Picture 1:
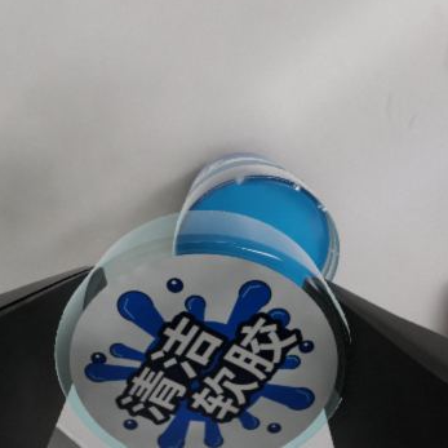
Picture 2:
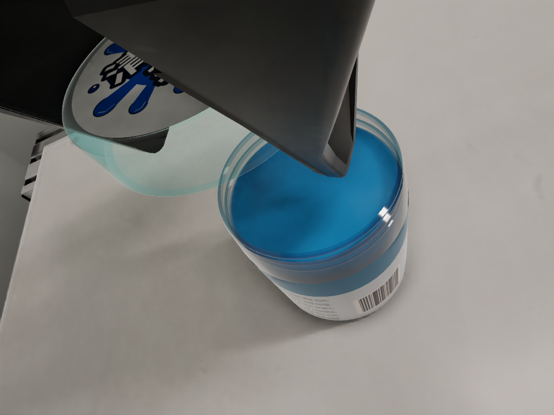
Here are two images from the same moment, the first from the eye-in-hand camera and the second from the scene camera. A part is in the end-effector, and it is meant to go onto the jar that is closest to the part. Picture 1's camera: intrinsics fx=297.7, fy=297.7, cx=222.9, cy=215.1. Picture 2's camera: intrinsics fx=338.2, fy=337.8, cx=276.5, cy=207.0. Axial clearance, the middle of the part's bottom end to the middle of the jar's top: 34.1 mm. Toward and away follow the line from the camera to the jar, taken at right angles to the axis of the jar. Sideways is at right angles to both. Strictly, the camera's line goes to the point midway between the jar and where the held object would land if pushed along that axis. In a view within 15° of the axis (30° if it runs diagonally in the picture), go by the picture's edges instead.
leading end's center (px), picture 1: [207, 326]
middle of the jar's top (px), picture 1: [256, 259]
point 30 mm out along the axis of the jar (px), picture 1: [270, 308]
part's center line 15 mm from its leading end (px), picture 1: [204, 371]
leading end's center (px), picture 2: [208, 95]
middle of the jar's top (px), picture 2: [302, 170]
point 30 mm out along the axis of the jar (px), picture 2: [273, 101]
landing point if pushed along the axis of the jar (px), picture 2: [254, 170]
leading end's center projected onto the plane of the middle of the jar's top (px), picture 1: [210, 266]
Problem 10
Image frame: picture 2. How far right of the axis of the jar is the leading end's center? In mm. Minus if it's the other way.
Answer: -14.7
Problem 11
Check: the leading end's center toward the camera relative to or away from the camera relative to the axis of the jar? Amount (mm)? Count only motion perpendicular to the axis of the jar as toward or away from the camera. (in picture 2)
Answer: away, 10.0 mm
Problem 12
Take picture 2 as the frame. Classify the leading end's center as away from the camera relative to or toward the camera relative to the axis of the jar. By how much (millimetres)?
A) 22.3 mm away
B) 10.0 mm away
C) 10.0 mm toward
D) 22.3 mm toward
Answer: B
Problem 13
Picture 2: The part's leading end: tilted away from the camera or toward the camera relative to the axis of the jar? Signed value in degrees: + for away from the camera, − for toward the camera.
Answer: -1
